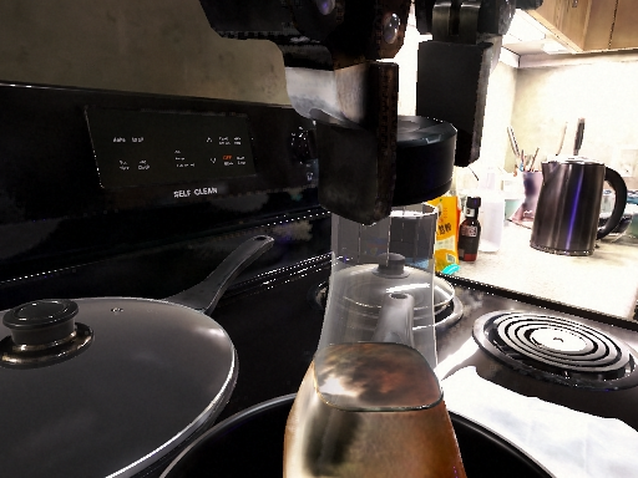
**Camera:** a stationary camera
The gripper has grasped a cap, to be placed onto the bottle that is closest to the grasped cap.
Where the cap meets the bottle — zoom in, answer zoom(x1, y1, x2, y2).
zoom(270, 110, 480, 320)
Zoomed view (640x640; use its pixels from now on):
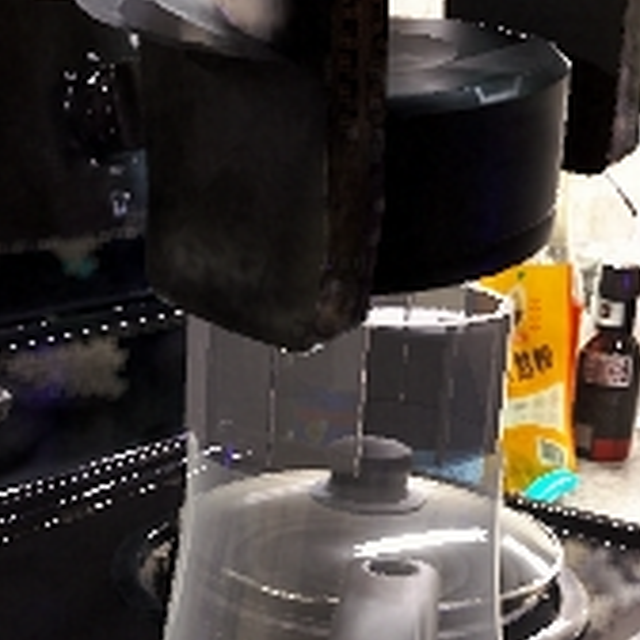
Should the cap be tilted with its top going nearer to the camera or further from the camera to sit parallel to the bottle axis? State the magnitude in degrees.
further, 13 deg
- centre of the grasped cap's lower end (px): (357, 236)
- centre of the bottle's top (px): (351, 293)
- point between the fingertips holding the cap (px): (407, 227)
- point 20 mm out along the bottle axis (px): (364, 104)
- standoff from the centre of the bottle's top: 6.2 mm
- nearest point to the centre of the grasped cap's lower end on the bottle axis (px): (355, 235)
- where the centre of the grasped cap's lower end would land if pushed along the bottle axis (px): (353, 293)
